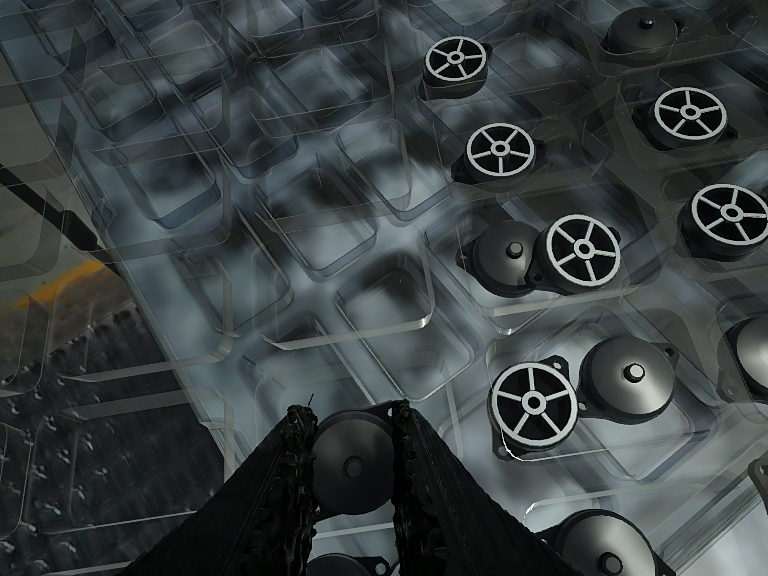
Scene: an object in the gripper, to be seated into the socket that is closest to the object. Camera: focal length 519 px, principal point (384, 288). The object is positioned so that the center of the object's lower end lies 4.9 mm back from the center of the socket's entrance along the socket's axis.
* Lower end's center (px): (354, 457)
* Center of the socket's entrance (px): (357, 420)
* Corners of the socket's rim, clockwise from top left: (257, 375), (445, 344), (469, 472), (261, 503)
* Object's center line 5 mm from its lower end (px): (354, 464)
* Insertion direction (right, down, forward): [0.10, 0.40, 0.91]
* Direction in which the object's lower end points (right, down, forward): [-0.06, 0.09, 0.99]
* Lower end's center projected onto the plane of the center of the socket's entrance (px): (358, 460)
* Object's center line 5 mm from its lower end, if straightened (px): (350, 454)
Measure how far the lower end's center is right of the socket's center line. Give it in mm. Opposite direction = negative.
0.3
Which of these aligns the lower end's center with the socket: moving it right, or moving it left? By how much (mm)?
Left, 0.3 mm
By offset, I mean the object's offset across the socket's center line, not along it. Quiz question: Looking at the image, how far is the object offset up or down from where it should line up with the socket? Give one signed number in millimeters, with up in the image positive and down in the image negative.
-7.9 mm
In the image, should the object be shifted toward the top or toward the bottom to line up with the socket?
Toward the top
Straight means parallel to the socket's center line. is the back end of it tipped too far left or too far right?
right
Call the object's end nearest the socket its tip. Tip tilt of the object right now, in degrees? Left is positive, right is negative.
+9°
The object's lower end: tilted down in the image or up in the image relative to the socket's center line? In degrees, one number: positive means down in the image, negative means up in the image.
-19
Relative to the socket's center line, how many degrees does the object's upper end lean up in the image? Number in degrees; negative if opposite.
-19
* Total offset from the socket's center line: 7.9 mm
